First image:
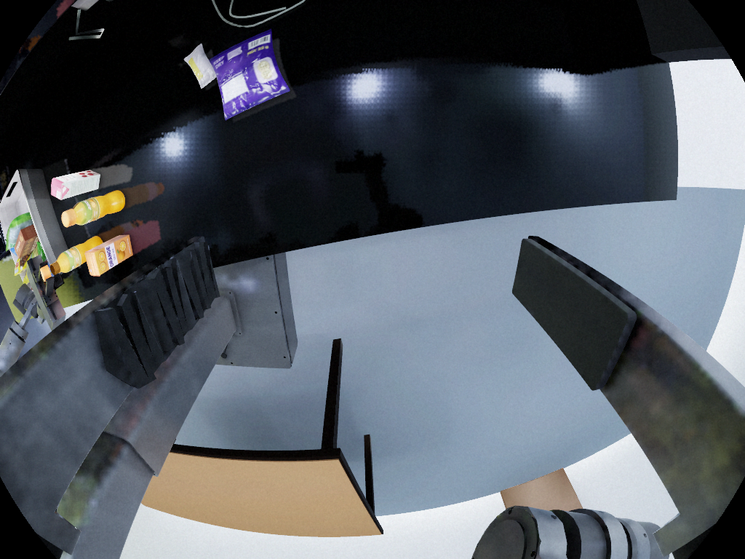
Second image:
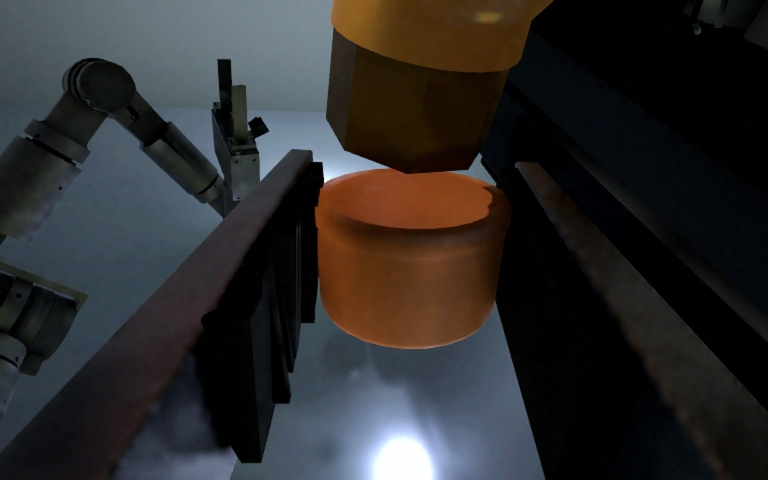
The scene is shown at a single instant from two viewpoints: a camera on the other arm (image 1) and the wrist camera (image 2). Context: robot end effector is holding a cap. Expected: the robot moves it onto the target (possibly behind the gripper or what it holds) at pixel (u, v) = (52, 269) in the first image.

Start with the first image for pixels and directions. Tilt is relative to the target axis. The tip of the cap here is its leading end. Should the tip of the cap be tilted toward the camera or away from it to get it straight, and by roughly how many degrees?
Away from the camera, 17°

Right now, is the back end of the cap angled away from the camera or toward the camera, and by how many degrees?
Away from the camera, 17 degrees

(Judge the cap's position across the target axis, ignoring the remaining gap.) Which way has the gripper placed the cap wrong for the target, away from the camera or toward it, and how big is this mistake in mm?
Away from the camera, 7.7 mm.

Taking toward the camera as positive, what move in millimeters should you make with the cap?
7.7 mm

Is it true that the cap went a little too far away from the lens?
Yes
